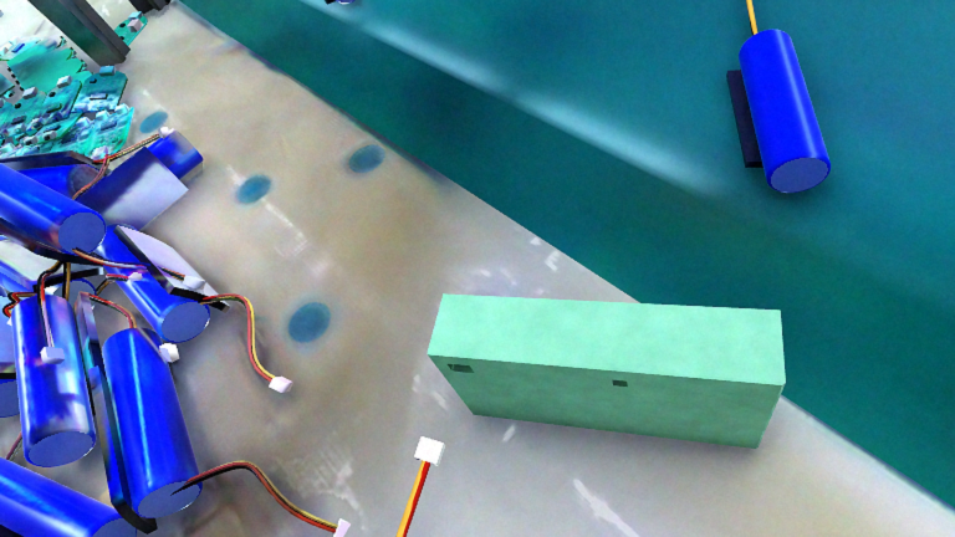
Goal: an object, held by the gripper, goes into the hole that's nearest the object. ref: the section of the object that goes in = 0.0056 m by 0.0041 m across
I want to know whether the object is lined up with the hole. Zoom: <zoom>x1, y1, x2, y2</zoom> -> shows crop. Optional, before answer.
<zoom>290, 297, 530, 537</zoom>
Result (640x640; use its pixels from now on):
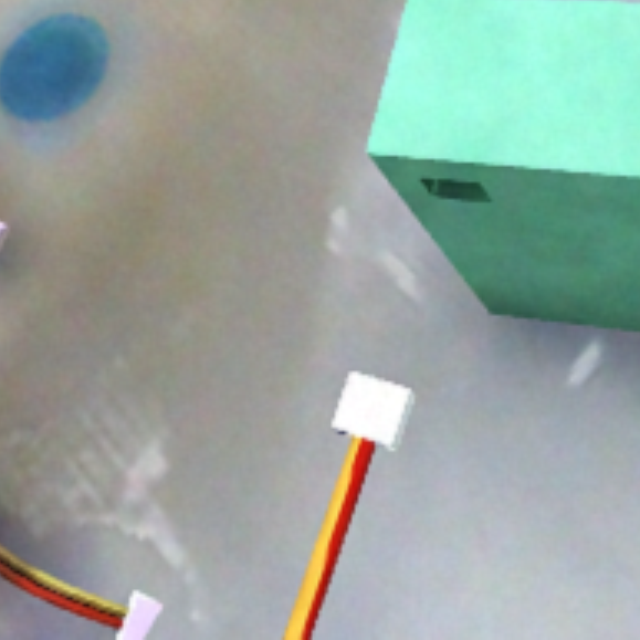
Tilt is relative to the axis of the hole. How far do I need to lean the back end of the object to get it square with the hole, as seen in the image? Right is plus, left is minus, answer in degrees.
6°
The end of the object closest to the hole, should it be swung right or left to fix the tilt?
It should be swung left.
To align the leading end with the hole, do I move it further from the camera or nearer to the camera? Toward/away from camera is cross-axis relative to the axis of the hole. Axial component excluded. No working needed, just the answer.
Further
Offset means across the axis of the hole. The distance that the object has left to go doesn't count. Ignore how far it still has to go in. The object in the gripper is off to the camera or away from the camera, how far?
To the camera, 2.5 mm.
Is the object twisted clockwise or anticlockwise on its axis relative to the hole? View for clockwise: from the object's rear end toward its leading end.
Clockwise
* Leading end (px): (384, 382)
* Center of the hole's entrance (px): (456, 190)
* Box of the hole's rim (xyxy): [418, 177, 491, 201]
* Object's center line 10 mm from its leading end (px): (343, 494)
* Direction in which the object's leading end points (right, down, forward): [0.31, -0.81, 0.49]
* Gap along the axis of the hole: 20.0 mm
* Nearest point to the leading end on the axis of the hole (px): (407, 395)
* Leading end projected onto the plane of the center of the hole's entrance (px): (435, 175)
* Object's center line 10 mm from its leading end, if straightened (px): (356, 498)
